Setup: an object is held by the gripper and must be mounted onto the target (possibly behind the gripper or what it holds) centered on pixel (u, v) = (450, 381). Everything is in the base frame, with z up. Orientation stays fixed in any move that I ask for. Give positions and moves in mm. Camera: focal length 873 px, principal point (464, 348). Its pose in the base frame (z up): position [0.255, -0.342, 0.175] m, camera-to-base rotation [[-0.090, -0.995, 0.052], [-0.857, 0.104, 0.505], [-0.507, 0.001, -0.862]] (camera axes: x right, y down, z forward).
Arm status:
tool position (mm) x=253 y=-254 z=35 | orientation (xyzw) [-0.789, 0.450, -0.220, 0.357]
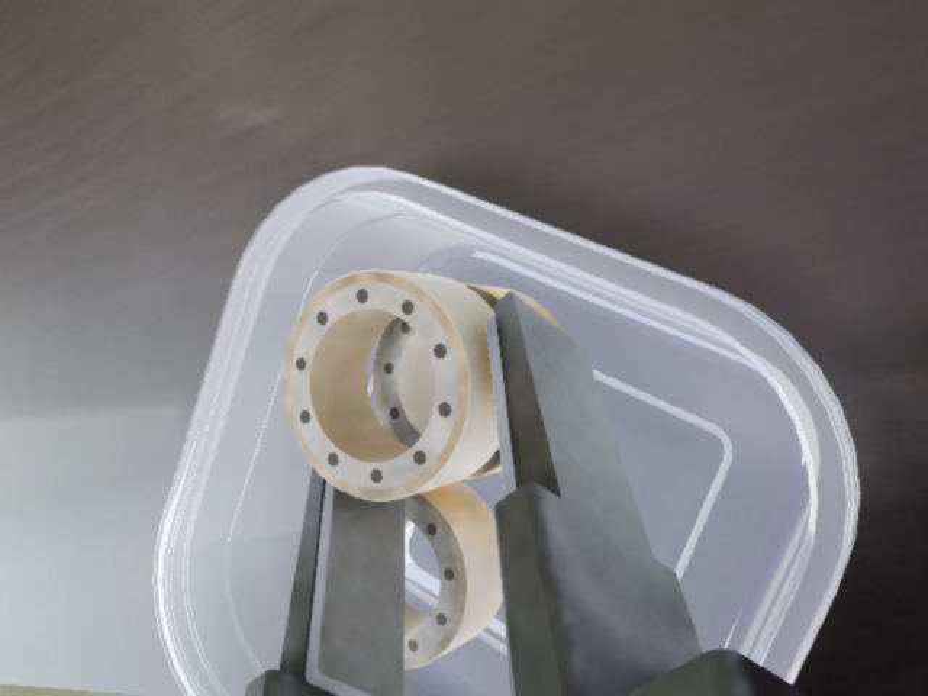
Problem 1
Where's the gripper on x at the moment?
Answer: 253
